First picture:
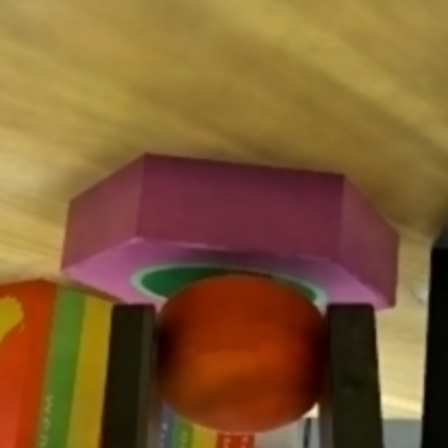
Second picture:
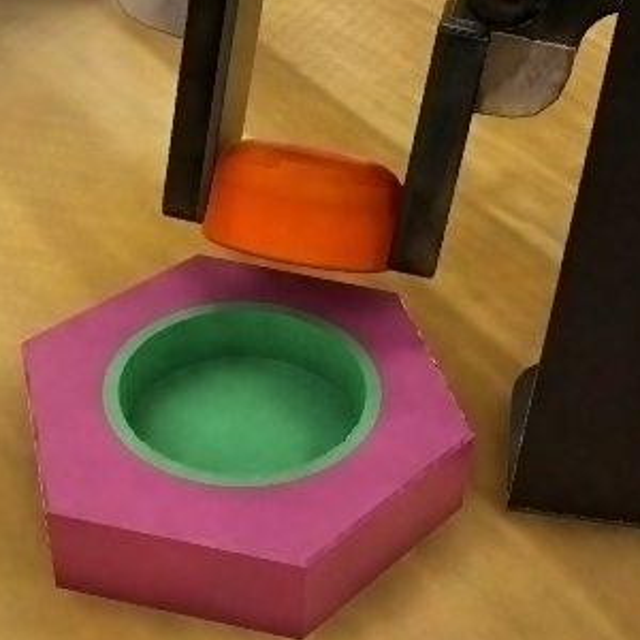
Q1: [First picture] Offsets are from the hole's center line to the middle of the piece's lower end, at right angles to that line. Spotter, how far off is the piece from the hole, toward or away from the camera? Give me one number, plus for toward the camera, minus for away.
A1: +19 mm
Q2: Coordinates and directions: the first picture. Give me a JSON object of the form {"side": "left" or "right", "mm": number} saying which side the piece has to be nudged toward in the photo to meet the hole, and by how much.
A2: {"side": "left", "mm": 3}
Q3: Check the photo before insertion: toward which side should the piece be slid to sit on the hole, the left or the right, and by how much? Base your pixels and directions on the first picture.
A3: The left, 3 mm
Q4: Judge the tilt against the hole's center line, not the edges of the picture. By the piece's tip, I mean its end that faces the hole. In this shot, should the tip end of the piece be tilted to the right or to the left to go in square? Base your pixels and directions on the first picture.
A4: It should be tilted to the right.
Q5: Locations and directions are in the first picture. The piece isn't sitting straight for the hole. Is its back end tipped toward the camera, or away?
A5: Toward
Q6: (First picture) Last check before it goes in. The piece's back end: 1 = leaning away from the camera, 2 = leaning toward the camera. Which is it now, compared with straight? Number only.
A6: 2
